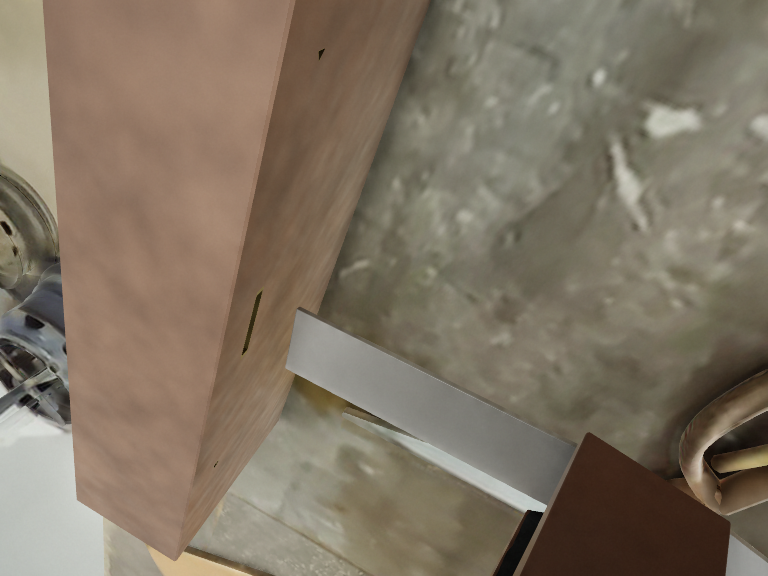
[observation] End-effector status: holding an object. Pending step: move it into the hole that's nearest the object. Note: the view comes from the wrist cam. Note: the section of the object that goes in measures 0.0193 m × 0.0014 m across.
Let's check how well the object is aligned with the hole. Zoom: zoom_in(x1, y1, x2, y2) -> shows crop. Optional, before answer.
zoom_in(120, 106, 590, 576)
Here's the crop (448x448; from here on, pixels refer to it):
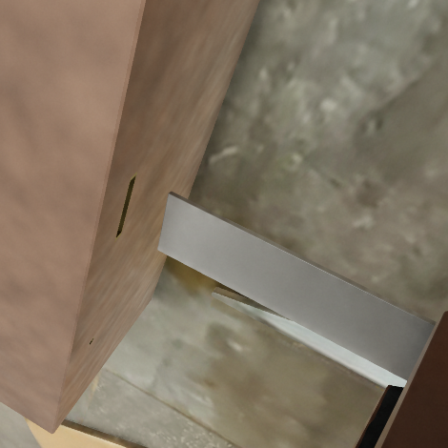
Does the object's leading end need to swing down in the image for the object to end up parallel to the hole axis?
No
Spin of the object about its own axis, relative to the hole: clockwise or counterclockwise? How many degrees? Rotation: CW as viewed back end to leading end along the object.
Clockwise, 4°
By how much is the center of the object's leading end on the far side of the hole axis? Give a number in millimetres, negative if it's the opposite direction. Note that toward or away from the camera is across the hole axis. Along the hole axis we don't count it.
5.4
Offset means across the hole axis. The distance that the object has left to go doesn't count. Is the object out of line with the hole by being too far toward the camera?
No
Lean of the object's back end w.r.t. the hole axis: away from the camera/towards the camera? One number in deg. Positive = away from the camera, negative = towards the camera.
-7
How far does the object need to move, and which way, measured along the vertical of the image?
1.8 mm toward the bottom
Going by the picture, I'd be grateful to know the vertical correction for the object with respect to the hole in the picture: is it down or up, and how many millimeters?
Down, 1.8 mm
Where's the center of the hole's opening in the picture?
(125, 208)
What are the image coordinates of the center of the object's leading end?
(162, 220)
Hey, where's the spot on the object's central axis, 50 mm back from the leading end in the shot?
(350, 320)
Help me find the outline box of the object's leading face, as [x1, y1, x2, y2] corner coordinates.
[155, 190, 170, 248]
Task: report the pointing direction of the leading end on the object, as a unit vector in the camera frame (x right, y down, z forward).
[-0.88, -0.43, 0.20]
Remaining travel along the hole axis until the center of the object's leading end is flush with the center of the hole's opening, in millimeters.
8.1 mm
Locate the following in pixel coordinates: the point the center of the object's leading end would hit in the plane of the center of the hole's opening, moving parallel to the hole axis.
(134, 204)
